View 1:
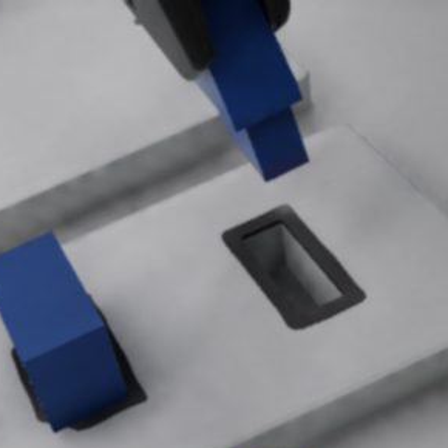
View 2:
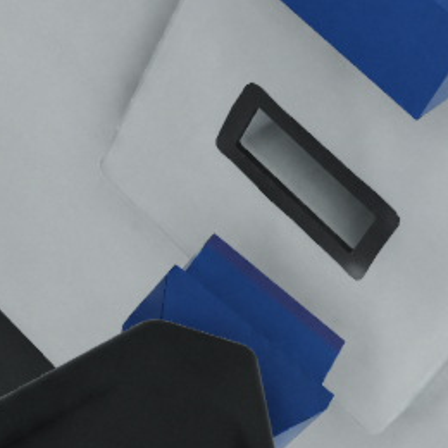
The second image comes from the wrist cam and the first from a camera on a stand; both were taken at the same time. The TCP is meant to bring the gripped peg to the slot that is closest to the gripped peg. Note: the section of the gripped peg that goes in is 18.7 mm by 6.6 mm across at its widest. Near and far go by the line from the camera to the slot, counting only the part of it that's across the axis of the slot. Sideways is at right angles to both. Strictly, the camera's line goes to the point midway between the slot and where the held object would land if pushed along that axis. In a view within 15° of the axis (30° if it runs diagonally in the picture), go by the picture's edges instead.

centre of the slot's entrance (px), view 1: x=290, y=264
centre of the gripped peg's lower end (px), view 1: x=266, y=146
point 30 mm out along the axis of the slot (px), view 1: x=274, y=106
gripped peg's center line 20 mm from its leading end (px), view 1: x=219, y=24
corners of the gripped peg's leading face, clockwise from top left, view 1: x=227, y=133, x=265, y=114, x=309, y=161, x=266, y=183
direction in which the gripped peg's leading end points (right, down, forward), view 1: [0.42, 0.73, 0.54]
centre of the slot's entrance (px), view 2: x=303, y=180
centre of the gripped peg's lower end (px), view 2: x=263, y=303
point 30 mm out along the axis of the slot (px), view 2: x=138, y=296
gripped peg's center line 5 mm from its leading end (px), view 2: x=247, y=328
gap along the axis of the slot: 16.6 mm
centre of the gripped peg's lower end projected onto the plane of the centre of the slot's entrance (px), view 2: x=348, y=238
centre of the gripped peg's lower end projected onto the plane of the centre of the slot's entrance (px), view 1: x=275, y=227

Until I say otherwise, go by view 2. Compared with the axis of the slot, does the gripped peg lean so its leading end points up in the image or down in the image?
up

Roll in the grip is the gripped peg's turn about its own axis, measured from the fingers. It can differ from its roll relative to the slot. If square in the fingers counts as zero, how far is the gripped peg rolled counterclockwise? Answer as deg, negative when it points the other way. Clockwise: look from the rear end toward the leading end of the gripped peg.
-5

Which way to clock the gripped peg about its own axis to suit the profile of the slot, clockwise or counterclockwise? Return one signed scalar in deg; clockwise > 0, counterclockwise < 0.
-6

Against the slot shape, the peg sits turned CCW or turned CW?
CW

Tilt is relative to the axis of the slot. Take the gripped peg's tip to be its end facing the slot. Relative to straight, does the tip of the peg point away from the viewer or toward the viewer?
away

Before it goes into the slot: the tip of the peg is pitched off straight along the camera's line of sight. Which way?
Away from the lens

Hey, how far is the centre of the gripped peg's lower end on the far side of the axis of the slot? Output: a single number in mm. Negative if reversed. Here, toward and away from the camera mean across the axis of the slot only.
-0.2

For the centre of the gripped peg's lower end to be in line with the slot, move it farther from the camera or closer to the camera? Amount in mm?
farther, 0.2 mm

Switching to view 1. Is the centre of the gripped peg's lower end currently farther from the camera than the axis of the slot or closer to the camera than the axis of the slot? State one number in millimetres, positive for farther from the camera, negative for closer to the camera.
8.4

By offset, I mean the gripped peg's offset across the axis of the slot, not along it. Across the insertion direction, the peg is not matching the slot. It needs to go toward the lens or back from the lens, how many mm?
Toward the lens, 8.4 mm.
